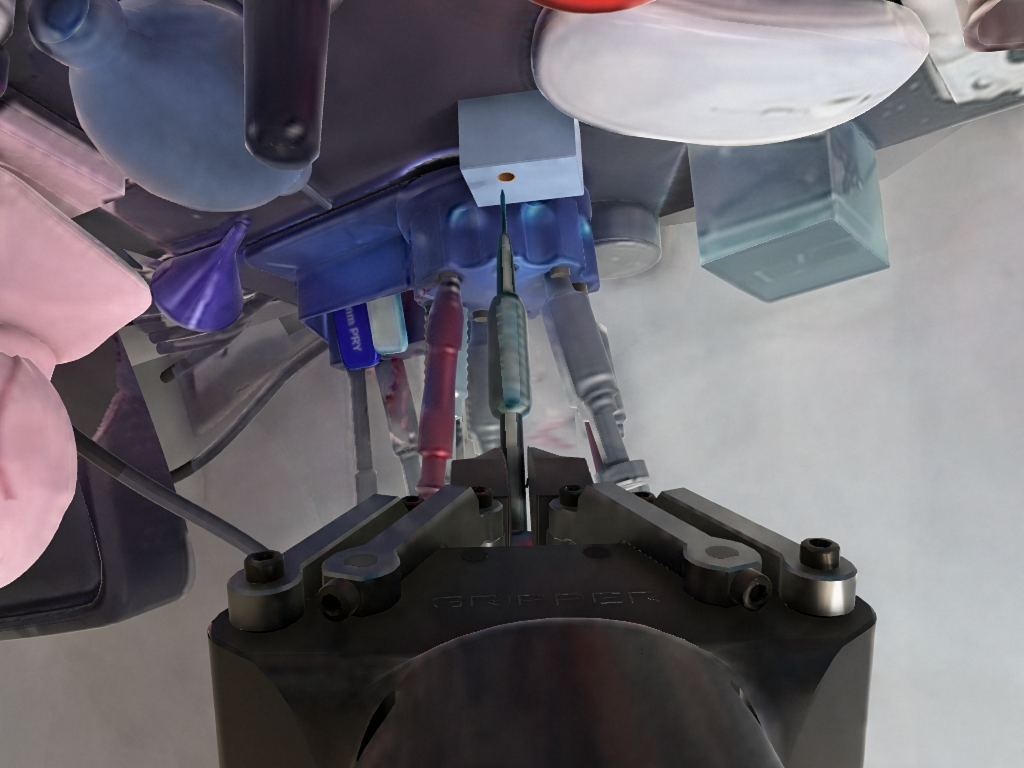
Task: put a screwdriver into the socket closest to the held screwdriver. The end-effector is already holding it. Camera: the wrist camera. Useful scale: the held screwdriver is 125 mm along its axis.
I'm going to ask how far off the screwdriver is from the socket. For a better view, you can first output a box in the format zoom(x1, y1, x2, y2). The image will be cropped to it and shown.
zoom(420, 150, 570, 300)
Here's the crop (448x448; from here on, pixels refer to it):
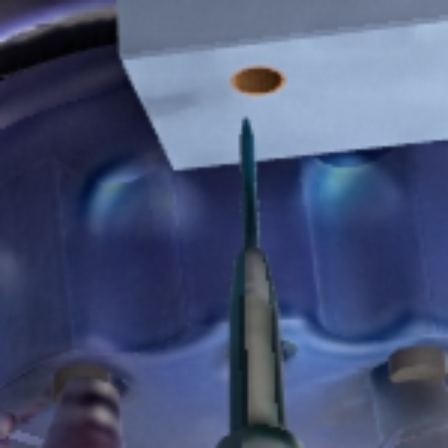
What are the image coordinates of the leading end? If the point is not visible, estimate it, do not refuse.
(246, 119)
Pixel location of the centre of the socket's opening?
(258, 80)
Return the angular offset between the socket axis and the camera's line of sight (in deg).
63°
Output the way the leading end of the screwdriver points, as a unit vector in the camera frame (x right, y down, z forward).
[-0.04, -0.88, 0.48]
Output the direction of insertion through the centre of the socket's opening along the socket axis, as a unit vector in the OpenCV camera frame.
[-0.04, -0.97, 0.24]
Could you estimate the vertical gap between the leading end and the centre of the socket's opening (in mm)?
4.8 mm
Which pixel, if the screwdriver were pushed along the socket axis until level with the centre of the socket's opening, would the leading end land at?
(244, 77)
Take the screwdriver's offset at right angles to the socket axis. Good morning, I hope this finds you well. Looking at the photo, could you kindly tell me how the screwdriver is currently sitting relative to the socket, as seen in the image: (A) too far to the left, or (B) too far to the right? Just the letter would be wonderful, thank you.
A
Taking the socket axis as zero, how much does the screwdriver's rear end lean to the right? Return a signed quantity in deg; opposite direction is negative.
0
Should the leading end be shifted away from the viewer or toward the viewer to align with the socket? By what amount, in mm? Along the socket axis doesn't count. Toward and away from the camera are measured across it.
away, 0.8 mm
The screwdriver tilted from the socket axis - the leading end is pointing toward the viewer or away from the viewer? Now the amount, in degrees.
away, 15°
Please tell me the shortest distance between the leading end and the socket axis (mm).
1.6 mm
